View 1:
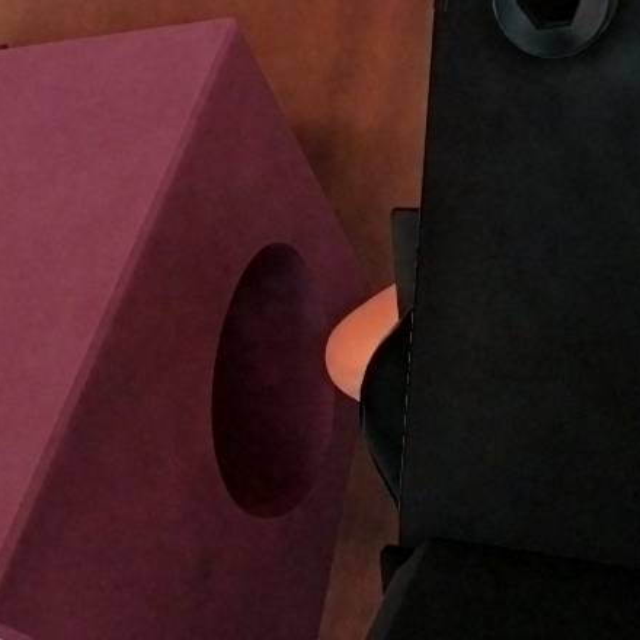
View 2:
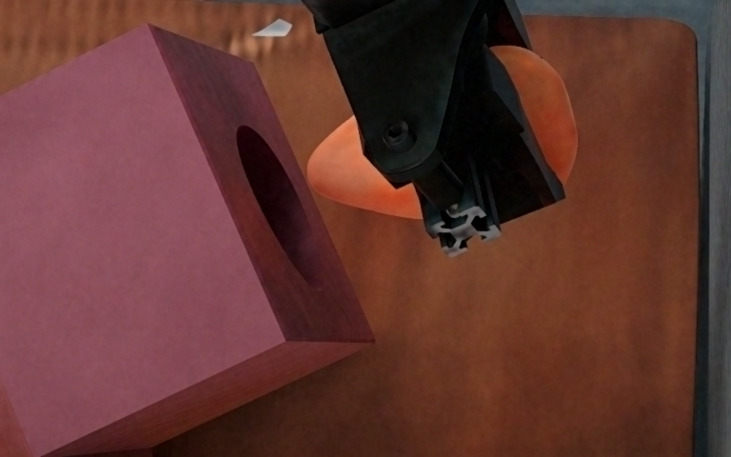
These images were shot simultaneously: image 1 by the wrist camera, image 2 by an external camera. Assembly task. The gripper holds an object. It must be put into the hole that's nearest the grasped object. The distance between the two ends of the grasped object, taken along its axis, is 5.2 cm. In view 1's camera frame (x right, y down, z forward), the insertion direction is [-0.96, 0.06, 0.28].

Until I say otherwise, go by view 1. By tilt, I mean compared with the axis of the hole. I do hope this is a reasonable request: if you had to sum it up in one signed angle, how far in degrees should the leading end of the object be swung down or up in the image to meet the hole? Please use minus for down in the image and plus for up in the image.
+5°

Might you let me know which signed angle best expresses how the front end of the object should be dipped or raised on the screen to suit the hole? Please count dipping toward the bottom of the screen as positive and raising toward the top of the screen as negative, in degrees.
-5°

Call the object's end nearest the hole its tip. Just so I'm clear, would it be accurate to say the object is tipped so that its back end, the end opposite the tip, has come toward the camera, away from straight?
No

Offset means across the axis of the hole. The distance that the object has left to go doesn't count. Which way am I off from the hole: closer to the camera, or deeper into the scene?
Closer to the camera.

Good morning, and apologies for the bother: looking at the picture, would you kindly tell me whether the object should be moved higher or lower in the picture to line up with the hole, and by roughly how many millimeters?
Lower, by 2.8 mm

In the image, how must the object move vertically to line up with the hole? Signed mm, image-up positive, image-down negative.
-2.8 mm
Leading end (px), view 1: [325, 359]
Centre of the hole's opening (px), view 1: [282, 381]
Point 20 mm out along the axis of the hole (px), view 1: [430, 381]
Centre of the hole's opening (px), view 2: [281, 205]
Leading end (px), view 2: [307, 177]
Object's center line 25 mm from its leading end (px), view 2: [433, 146]
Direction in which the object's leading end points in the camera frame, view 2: [-0.97, 0.24, 0.02]
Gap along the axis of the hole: 6.8 mm
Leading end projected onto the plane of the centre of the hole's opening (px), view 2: [277, 191]
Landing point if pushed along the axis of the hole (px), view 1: [277, 359]

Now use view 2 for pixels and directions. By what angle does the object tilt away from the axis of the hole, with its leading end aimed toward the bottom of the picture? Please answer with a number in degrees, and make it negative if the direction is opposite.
-12

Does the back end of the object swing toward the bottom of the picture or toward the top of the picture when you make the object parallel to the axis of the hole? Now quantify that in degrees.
12 deg up

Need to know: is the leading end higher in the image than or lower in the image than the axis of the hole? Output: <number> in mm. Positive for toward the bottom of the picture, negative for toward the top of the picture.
-2.7

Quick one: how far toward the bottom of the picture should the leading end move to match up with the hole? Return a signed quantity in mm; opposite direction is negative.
2.7
